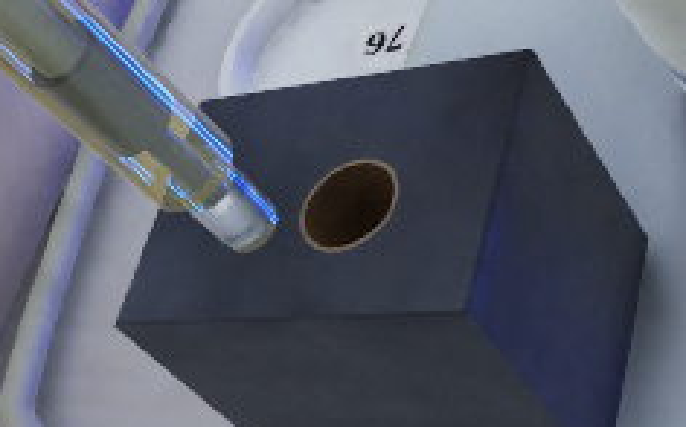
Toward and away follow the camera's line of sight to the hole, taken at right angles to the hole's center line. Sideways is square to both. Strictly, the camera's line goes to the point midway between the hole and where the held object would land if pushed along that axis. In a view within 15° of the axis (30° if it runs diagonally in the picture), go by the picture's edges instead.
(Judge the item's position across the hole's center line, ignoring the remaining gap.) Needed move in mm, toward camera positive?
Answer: -1.9 mm
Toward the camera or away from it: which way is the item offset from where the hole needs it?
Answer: Toward
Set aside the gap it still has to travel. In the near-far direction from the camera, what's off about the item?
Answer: It's too near the camera.
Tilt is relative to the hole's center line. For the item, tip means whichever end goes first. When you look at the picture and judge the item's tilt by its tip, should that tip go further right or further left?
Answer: The tip should go further left.
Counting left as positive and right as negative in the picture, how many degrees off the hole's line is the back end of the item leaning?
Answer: 2°
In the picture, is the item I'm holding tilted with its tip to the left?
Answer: No
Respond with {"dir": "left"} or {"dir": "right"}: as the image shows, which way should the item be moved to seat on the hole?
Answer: {"dir": "right"}
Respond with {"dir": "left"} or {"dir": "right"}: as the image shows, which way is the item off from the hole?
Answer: {"dir": "left"}
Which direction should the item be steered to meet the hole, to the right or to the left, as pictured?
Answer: It should be steered to the right.
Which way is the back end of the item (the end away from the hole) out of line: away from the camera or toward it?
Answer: Toward it
